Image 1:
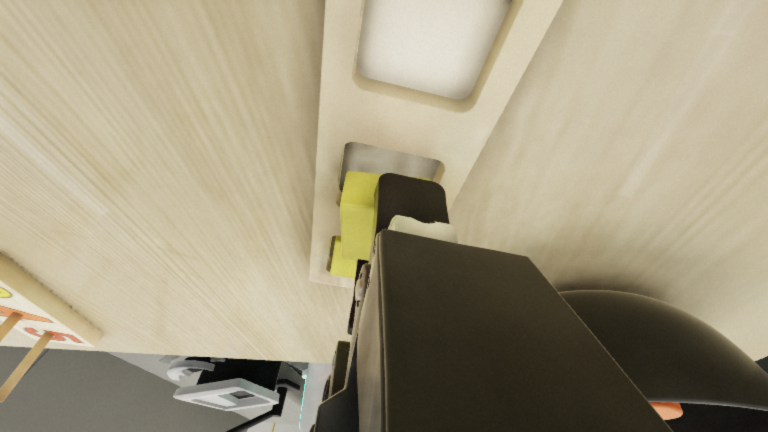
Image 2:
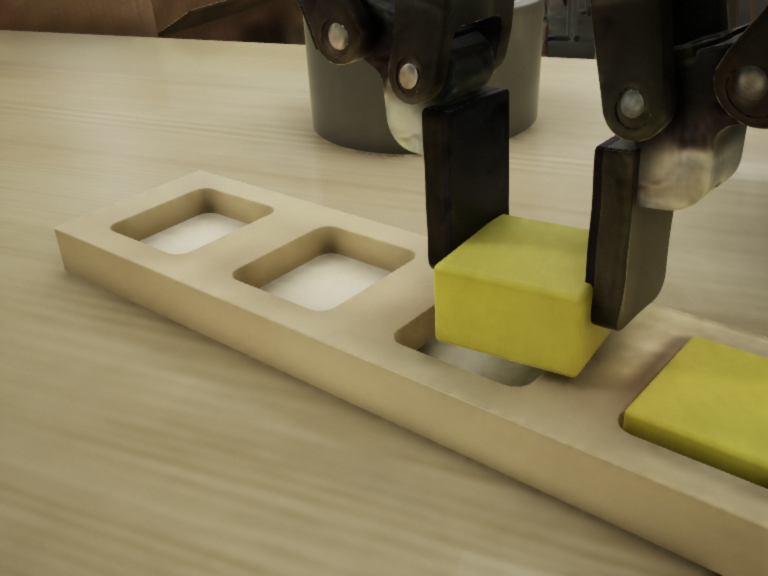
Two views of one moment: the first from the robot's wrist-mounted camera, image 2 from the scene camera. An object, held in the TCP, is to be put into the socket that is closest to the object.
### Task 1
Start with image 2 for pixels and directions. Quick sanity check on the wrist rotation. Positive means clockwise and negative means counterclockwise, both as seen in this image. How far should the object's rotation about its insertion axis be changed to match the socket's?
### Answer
7°

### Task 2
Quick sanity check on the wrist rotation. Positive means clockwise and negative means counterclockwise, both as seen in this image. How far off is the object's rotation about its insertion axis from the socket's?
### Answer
-7°

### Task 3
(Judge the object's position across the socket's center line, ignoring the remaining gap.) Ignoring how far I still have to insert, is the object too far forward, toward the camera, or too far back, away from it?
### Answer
It's too far forward.

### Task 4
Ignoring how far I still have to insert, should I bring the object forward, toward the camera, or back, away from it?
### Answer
I should bring it back.

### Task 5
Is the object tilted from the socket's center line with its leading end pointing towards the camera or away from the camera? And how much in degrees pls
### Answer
Towards, 1°

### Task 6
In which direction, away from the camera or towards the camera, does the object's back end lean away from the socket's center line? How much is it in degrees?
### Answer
Away, 1°

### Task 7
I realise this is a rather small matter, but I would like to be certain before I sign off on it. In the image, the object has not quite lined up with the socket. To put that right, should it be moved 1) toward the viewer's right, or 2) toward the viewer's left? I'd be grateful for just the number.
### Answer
2

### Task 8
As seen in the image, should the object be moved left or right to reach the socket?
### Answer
Left
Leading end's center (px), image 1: [385, 203]
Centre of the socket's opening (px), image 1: [386, 187]
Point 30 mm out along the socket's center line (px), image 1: [380, 252]
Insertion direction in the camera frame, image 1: [0.07, -0.74, 0.67]
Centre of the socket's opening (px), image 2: [499, 324]
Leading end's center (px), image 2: [533, 326]
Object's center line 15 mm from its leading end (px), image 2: [535, 261]
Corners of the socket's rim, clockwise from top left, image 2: [385, 338], [481, 271], [610, 311], [522, 391]
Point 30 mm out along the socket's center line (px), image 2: [501, 194]
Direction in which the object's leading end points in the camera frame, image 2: [0.05, 0.89, 0.46]
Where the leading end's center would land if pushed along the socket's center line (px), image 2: [532, 331]
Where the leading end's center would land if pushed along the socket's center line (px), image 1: [386, 201]

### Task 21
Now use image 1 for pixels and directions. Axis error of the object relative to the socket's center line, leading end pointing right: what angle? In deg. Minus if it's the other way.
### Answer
-1

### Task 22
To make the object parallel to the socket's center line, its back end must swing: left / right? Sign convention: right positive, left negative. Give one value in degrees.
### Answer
-1
